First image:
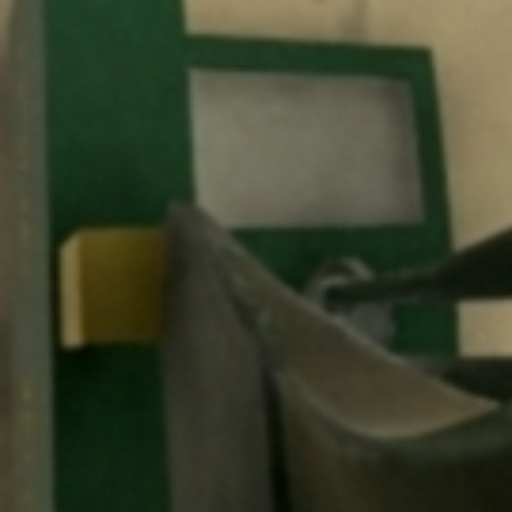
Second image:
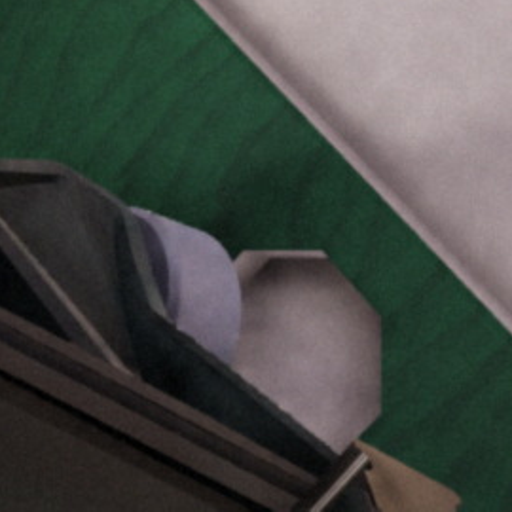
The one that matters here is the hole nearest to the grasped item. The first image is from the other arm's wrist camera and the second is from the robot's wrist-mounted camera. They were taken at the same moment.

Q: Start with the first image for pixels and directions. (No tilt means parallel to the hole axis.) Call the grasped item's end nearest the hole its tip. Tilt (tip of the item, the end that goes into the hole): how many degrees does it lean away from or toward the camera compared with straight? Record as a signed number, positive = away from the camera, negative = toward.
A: 17.0°
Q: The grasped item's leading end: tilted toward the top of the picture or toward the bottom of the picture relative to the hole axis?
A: up
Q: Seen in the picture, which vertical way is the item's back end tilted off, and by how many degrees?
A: Down, 4.2°
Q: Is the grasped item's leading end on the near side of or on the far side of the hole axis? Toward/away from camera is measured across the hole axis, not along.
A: near side
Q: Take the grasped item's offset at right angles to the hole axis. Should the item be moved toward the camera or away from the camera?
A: away from the camera
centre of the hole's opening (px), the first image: x=346, y=306
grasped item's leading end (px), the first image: x=342, y=319
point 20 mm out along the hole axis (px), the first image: x=380, y=301
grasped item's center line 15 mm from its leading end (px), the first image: x=355, y=321
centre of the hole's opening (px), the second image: x=276, y=359
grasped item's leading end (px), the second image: x=174, y=327
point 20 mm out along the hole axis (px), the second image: x=199, y=349
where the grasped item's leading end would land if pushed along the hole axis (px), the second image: x=218, y=333
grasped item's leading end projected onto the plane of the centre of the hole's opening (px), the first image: x=323, y=321
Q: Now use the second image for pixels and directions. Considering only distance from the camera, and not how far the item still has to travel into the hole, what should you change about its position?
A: Move it closer to the camera
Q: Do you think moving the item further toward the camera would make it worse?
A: No
